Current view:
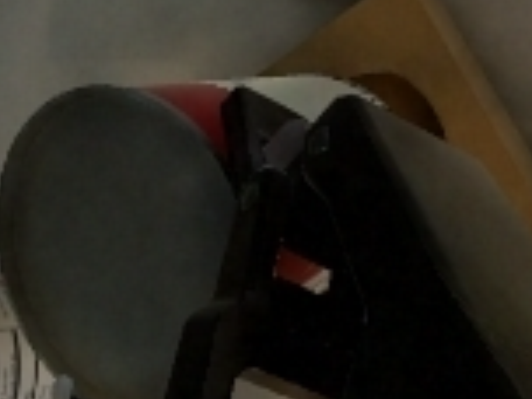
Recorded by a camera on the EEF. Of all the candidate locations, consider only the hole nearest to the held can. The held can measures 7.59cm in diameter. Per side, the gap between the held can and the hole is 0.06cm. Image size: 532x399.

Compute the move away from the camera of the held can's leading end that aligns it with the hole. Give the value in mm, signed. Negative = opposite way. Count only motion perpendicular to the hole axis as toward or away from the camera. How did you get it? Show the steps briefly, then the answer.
Leading end at [311, 176], hole at [345, 164]
Gap along the axis ≈ 14.0 mm
Pushed straight in, it lands at [331, 178]
Its miss has a component of 13.1 px farther from the camera
Scale that way ≈ 2.38 px/mm
Offset = 13.1 / 2.38 = 5.5 mm
Answer: -5.5
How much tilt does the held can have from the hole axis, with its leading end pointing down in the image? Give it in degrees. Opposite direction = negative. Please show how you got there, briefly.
Leading end at [311, 176]
50 mm back along its center line: [242, 202]
If it were straight, that would be at [226, 169]
The difference has a component of 31.0 px down in the image
At about 3.3 px/mm, that's 31.0 / 3.3 = 9.4 mm
Its rear end leans asin(9.4 / 50) = 11° that way, so its leading end points up in the image
Answer: -11
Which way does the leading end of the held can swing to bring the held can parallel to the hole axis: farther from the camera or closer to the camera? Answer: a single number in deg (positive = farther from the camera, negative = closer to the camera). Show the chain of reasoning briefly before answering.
Leading end at [311, 176]
50 mm back along its center line: [242, 202]
If it were straight, that would be at [226, 169]
The difference has a component of 17.1 px closer to the camera
At about 2.6 px/mm, that's 17.1 / 2.6 = 6.6 mm
Its rear end leans asin(6.6 / 50) = 8° that way, so its leading end points farther from the camera
Answer: -8
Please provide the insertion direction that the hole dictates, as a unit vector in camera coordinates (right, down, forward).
[0.67, 0.13, 0.73]
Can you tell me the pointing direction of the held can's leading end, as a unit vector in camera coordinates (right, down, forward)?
[0.57, -0.07, 0.82]
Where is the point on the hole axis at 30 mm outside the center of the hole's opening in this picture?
[302, 159]
